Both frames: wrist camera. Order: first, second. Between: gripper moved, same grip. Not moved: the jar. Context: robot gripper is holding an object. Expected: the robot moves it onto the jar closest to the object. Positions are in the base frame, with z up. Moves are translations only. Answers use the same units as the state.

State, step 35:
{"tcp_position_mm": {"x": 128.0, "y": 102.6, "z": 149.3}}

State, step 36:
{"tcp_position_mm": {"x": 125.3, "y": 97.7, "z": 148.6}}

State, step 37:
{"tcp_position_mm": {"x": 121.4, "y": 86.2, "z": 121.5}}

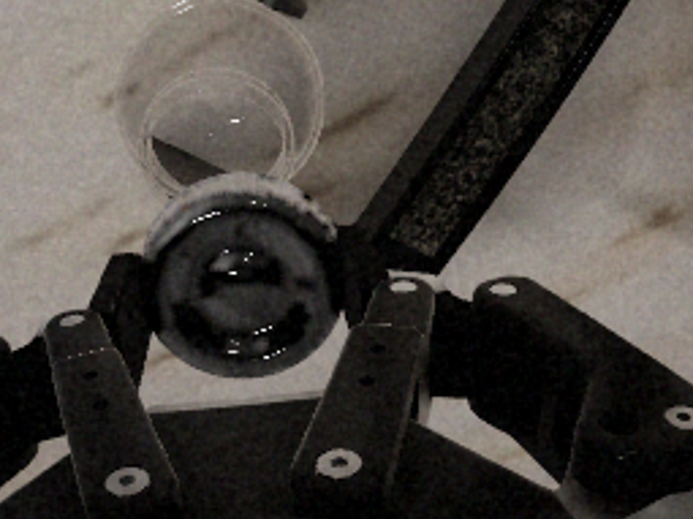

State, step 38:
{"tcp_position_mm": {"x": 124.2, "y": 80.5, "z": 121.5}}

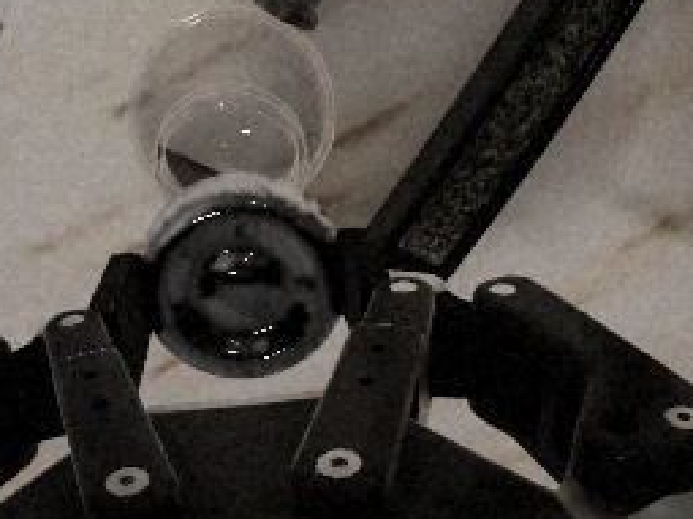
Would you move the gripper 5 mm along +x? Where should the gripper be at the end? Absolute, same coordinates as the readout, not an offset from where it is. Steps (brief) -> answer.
Now at {"x": 124.2, "y": 80.5, "z": 121.5}
Move by {"x": 5.0, "y": 0.0, "z": 0.0}
x: 124.2 + 5.0 = 129.2
y: 80.5 + 0.0 = 80.5
z: 121.5 + 0.0 = 121.5
=> {"x": 129.2, "y": 80.5, "z": 121.5}
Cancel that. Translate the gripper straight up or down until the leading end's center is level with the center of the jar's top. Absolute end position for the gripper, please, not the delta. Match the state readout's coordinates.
{"x": 124.2, "y": 80.5, "z": 80.9}
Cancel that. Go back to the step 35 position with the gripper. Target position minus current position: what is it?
{"x": 3.8, "y": 22.1, "z": 27.8}
